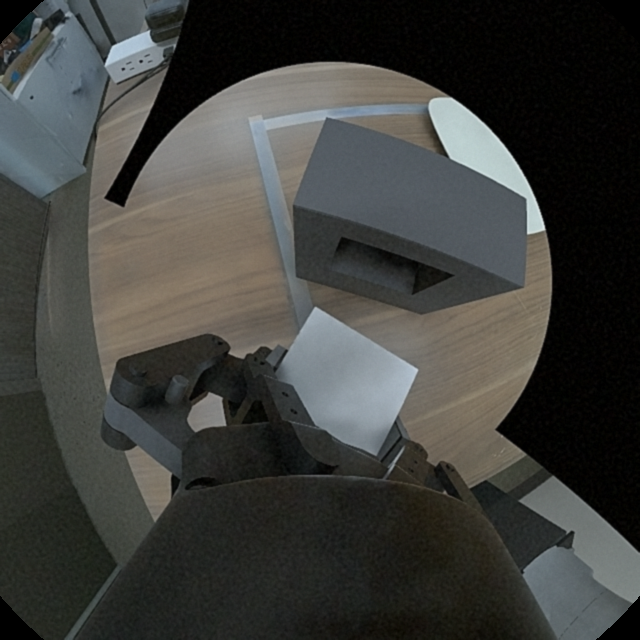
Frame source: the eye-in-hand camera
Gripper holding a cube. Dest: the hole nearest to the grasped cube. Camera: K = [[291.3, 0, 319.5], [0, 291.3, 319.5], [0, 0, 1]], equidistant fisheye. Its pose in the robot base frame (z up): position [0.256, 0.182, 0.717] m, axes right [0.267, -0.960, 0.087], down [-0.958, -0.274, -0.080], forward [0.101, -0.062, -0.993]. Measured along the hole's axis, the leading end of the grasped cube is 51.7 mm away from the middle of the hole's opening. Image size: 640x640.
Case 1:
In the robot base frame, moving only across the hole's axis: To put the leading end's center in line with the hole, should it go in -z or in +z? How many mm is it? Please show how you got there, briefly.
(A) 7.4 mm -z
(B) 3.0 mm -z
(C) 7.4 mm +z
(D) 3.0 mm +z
Move right ≈ 7.9 mm, along [0.00, -0.98, 0.21]
Move away from the camera ≈ -5.9 mm, along [0.00, -0.21, -0.98]
z: 7.9 × 0.21 + -5.9 × -0.98 = 7.4 mm
Final answer: C
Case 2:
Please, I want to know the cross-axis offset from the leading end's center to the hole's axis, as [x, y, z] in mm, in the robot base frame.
[0.0, -6.4, 7.5]
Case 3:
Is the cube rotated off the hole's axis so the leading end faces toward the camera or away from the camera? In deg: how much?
Away, 14°
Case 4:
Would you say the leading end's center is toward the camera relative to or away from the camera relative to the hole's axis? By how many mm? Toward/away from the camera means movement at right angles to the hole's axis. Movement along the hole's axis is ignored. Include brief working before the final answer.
Leading end at (351, 348), hole at (383, 271)
Gap along the axis ≈ 51.7 mm
Pushed straight in, it lands at (371, 270)
Its miss has a component of 2.8 px away from the camera
Scale that way ≈ 0.48 px/mm
Offset = 2.8 / 0.48 = 5.8 mm
Final answer: Away, 5.8 mm
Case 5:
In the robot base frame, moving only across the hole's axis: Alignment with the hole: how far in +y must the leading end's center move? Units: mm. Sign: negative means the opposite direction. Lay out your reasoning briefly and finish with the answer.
Move right ≈ 7.9 mm, along [0.00, -0.98, 0.21]
Move away from the camera ≈ -5.9 mm, along [0.00, -0.21, -0.98]
y: 7.9 × -0.98 + -5.9 × -0.21 = -6.5 mm
Final answer: -6.5
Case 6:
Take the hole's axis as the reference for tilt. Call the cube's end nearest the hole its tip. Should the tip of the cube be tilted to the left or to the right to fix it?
The tip should be tilted to the left.
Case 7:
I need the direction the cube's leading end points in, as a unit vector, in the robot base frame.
[0.95, -0.26, -0.19]
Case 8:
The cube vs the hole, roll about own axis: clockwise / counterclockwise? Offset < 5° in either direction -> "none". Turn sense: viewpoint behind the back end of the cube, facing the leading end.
none
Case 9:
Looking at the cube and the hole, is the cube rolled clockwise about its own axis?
Yes
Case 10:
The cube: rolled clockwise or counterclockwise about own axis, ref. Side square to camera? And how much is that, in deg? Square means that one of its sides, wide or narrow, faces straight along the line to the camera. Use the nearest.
Clockwise, 11°
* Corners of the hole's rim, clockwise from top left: (341, 236), (455, 275), (411, 295), (328, 269)
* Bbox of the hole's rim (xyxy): [328, 236, 455, 295]
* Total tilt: 19°
